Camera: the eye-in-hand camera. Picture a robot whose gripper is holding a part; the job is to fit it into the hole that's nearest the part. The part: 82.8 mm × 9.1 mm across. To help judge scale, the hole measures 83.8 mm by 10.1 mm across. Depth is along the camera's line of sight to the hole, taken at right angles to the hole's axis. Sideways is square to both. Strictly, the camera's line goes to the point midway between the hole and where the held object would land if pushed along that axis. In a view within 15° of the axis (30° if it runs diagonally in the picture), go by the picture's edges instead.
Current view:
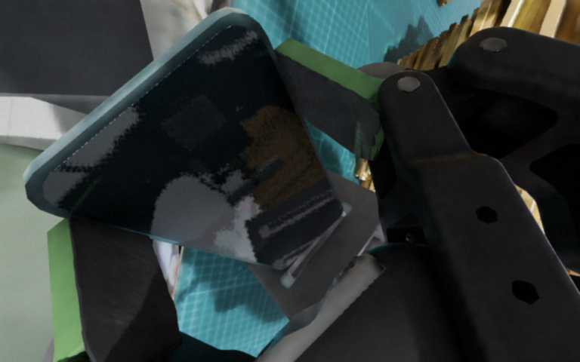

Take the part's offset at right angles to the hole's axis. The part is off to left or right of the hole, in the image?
Left
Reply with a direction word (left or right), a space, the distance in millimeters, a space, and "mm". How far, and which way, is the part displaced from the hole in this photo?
left 3.9 mm
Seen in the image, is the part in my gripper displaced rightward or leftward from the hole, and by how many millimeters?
Leftward, 3.9 mm
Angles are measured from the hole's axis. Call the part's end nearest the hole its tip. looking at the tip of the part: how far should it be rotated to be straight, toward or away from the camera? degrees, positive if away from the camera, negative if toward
-3.7°
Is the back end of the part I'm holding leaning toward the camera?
Yes.
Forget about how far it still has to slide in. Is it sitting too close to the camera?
No
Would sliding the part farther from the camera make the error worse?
Yes
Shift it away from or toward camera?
Toward
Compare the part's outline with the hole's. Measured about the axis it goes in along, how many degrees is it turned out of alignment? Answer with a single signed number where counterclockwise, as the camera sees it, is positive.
-10.6 degrees
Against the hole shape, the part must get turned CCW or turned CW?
CCW
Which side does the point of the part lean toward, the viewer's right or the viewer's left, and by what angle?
The viewer's right, 8.4°
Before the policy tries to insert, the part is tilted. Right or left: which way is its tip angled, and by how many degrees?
Right, 8.4 degrees
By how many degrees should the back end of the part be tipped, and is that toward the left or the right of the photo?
8.4°, toward the right.
